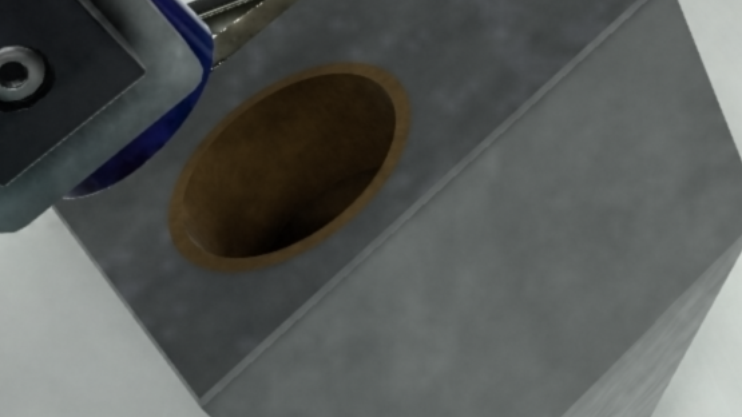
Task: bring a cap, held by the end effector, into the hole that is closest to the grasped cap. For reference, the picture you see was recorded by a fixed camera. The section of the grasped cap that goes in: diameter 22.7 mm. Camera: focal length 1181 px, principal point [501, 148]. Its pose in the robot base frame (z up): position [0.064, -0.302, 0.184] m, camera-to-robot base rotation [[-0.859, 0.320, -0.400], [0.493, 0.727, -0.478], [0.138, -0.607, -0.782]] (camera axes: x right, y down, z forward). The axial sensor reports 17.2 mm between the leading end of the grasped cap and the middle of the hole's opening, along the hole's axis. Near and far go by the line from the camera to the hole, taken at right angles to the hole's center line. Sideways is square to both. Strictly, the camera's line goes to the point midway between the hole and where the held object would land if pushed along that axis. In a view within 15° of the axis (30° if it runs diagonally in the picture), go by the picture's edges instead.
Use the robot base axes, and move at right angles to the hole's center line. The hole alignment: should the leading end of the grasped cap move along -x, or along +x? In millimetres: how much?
-x, 8.3 mm
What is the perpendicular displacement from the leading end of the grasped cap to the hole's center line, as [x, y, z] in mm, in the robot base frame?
[-8.3, -1.8, 3.0]
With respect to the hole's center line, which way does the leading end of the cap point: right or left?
Right
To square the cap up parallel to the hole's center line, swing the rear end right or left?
Right
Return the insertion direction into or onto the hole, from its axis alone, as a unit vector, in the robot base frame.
[-0.38, 0.36, -0.85]
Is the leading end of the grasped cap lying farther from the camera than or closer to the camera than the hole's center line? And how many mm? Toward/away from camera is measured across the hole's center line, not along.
Closer, 0.3 mm
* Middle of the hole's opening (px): [287, 160]
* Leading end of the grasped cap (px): [125, 105]
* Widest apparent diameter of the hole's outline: 245 px
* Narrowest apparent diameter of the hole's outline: 139 px
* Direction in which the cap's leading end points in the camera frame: [0.49, 0.57, 0.66]
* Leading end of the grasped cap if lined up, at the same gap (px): [198, 47]
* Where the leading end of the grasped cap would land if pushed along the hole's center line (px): [221, 214]
